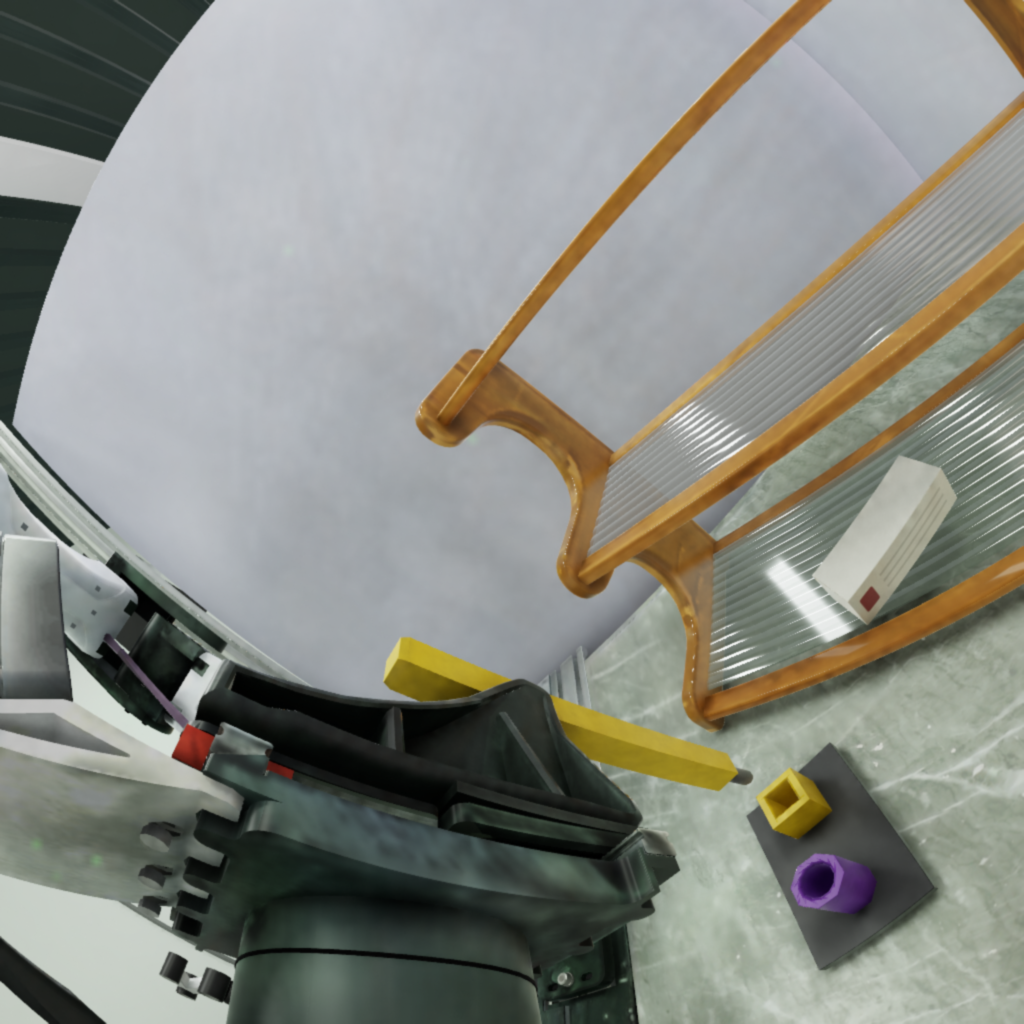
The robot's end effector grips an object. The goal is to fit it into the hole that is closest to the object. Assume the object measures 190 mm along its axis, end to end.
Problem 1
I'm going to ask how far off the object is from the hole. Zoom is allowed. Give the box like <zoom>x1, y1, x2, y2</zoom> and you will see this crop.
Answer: <zoom>680, 710, 820, 850</zoom>
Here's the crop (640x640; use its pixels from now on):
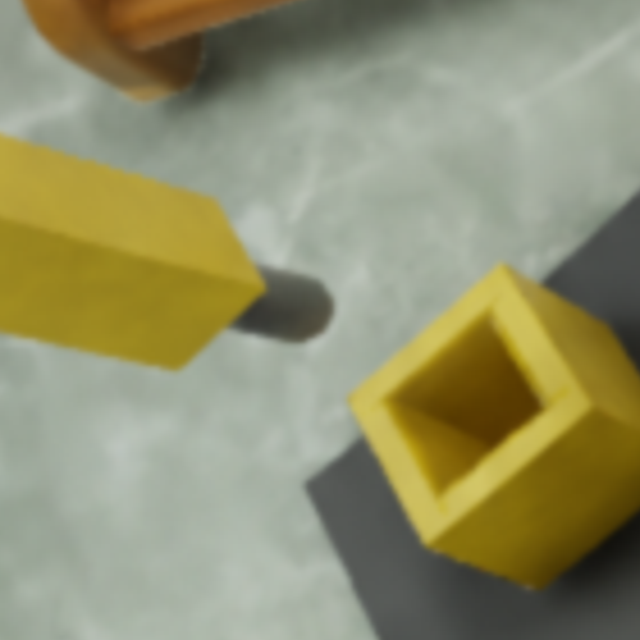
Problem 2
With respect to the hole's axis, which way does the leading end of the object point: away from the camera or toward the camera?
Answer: Away
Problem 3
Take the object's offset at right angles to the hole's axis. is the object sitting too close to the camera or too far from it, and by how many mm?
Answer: too far from the camera, 4 mm
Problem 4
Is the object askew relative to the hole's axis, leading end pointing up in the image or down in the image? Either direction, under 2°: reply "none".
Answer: Up
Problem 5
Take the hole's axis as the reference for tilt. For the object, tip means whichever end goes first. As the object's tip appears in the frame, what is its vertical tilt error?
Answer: Tip tilted up
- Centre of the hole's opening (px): [464, 402]
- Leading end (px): [315, 313]
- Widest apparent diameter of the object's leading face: 60 px
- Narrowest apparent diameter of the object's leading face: 45 px
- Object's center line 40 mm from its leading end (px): [90, 257]
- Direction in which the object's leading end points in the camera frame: [0.85, 0.45, 0.28]
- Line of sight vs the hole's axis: 35°
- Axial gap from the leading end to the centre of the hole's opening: 30 mm
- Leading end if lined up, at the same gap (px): [335, 336]
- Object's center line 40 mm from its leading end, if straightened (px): [108, 202]
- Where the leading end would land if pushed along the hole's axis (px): [445, 381]
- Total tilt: 9°
